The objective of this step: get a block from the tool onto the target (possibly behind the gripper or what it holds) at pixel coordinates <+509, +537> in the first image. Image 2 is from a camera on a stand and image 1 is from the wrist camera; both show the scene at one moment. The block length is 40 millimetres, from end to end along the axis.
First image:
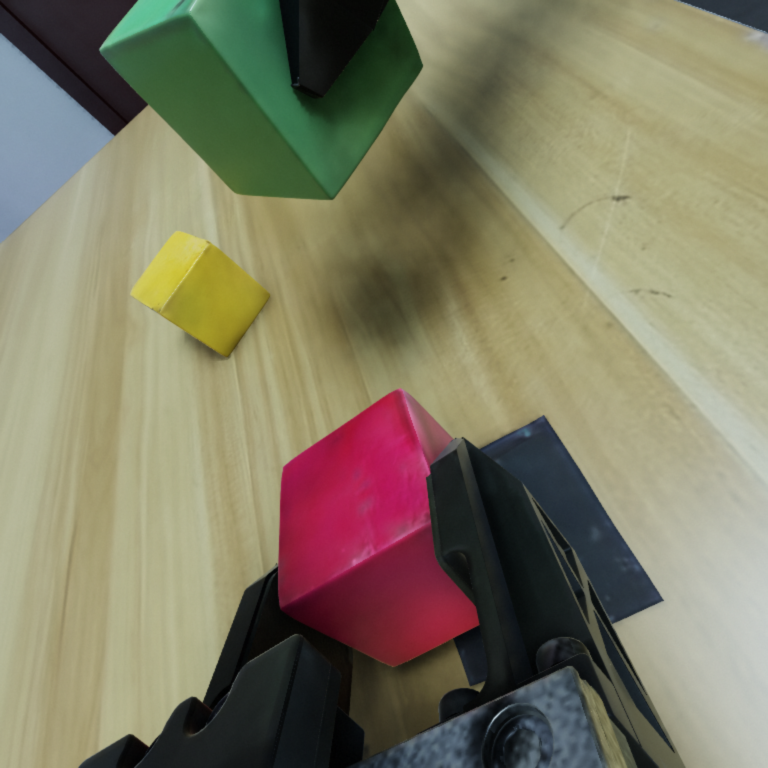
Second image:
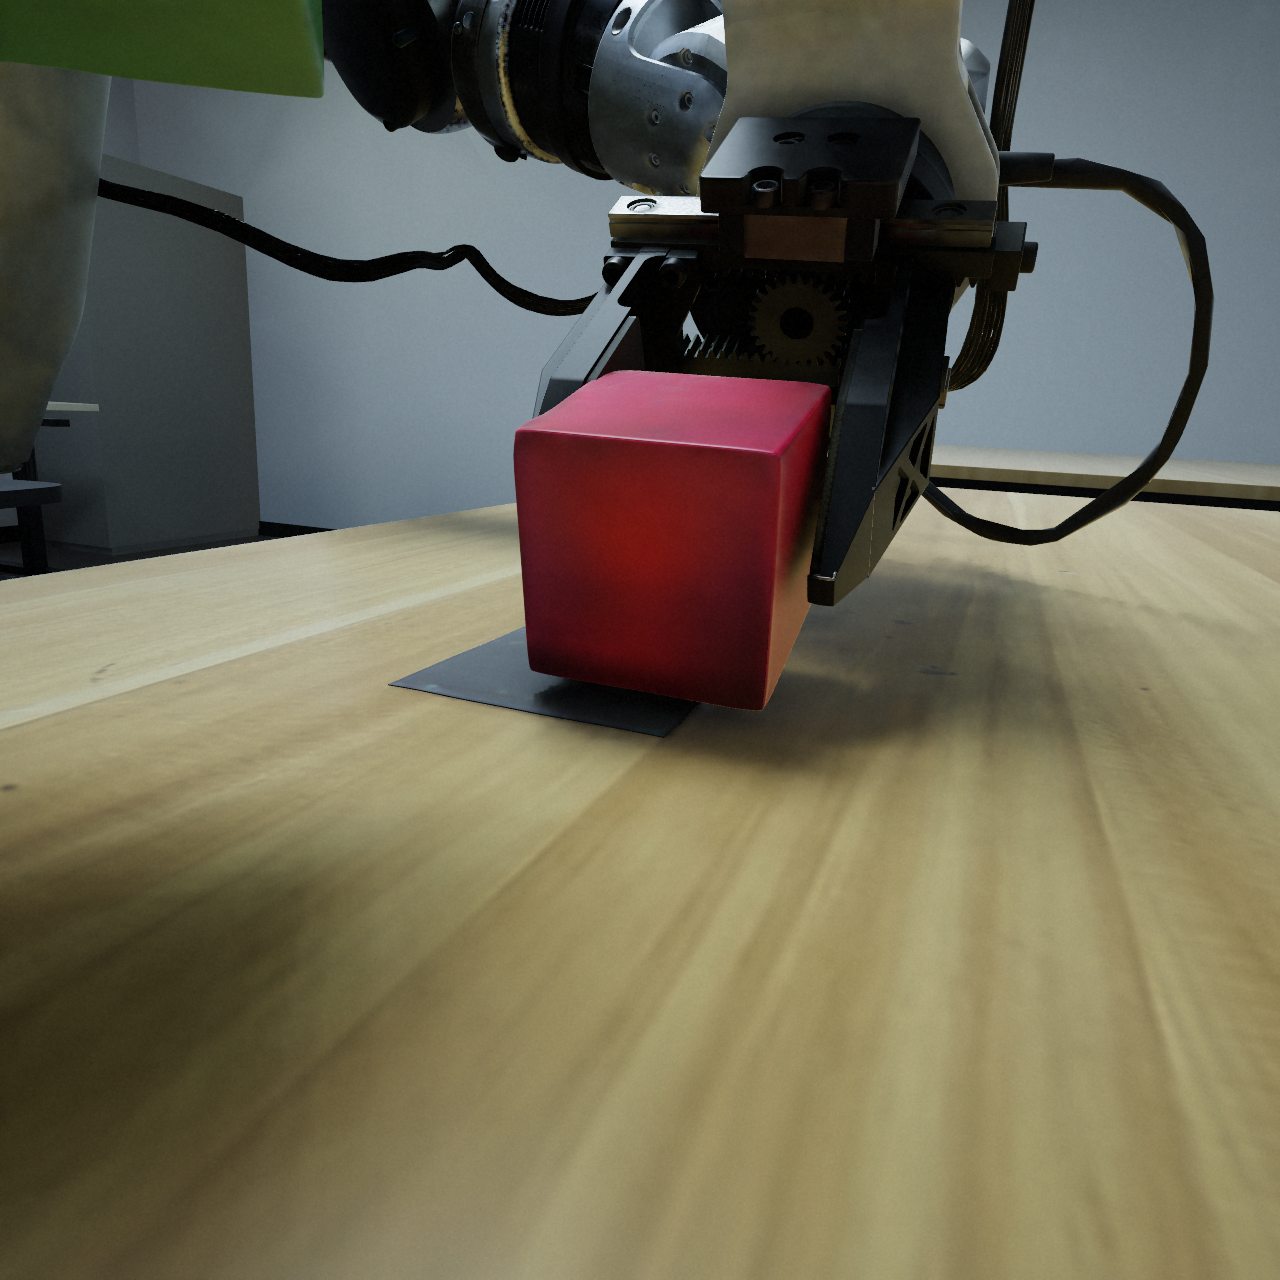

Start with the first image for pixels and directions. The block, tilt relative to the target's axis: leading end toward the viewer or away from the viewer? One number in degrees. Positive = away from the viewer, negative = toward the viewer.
-13.1
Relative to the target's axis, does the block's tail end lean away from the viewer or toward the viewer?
away
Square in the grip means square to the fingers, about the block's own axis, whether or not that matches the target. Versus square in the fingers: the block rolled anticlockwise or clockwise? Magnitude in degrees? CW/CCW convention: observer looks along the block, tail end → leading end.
0.0°
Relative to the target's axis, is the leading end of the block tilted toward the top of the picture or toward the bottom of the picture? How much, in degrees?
8.1° down
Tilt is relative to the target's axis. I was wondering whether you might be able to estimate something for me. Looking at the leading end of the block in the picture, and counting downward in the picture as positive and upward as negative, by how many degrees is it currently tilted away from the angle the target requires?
+8.1°
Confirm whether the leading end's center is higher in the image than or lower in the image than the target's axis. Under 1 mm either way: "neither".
lower
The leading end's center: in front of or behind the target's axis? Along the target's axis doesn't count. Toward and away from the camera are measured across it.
behind
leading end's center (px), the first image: (443,560)
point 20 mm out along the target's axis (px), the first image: (482,519)
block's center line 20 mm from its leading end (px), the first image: (399,526)
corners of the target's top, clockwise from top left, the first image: (400,491), (542,410), (666,602), (469,688)
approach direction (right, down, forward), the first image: [0.50, 0.44, 0.74]
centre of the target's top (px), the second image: (588,667)
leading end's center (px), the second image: (679,635)
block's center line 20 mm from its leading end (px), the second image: (679,526)
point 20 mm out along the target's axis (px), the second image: (592,557)
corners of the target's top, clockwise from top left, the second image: (380,686), (535,620), (757,651), (668,737)
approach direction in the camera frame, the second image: [-0.05, 0.97, 0.25]
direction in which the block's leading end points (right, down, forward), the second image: [0.02, 0.87, 0.49]
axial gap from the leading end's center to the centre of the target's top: 8.2 mm
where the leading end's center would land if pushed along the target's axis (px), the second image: (676,680)
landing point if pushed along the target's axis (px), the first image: (455,565)
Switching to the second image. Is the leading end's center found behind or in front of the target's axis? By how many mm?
5.7 mm in front
